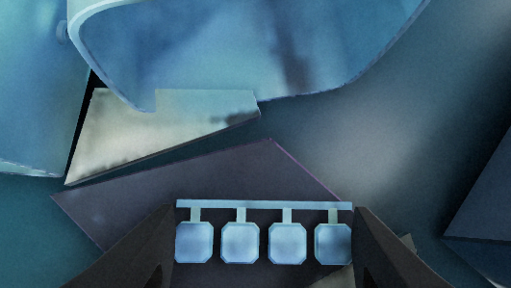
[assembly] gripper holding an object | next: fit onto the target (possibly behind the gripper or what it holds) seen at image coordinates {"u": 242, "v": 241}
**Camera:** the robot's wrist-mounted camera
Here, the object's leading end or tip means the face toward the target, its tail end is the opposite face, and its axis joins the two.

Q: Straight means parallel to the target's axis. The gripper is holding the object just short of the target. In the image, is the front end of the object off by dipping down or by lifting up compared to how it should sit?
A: up
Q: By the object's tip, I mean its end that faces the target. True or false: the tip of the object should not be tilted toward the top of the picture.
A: True
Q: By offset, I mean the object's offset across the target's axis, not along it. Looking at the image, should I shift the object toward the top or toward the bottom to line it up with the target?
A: Shift it toward the bottom of the image.
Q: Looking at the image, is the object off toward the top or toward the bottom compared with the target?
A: It's off toward the top of the image.
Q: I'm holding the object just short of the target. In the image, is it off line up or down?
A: up
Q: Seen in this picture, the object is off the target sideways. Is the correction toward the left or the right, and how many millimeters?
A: Toward the left, 6.0 mm
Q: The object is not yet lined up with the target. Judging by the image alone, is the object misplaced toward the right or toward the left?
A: Toward the right
